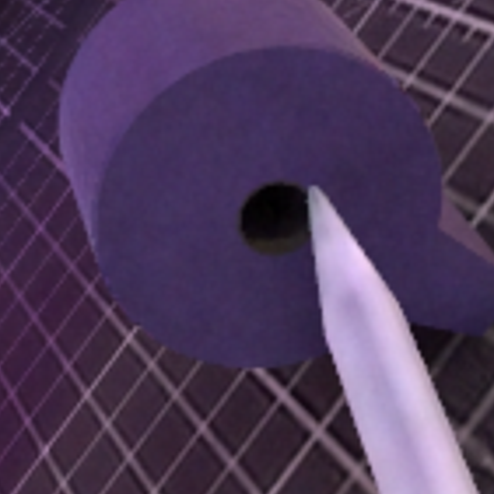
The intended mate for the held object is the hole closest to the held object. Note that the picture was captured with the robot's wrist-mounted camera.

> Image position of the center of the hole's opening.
(277, 218)
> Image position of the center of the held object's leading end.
(312, 189)
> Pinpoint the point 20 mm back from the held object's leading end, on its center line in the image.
(368, 334)
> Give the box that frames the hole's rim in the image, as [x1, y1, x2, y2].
[240, 183, 314, 252]
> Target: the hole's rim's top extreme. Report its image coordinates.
(274, 183)
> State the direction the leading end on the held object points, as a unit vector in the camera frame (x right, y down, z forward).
[-0.31, -0.68, 0.67]
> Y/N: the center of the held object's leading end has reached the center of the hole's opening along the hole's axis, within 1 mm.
Yes
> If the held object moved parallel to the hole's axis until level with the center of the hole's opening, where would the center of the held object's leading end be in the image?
(310, 185)
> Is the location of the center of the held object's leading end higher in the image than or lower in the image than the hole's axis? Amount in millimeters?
3 mm higher
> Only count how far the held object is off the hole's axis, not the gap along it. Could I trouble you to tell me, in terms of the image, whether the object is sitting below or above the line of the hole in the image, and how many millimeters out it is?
Above, 3 mm
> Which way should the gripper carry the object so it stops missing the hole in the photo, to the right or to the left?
It should carry it to the left.
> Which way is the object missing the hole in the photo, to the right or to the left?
It's missing it to the right.
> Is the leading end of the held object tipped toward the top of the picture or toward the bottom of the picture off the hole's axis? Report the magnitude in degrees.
8° up
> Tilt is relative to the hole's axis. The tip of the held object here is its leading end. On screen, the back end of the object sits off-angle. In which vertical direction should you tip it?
Up
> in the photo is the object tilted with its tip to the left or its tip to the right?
right
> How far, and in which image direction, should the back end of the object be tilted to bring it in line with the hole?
4° to the right
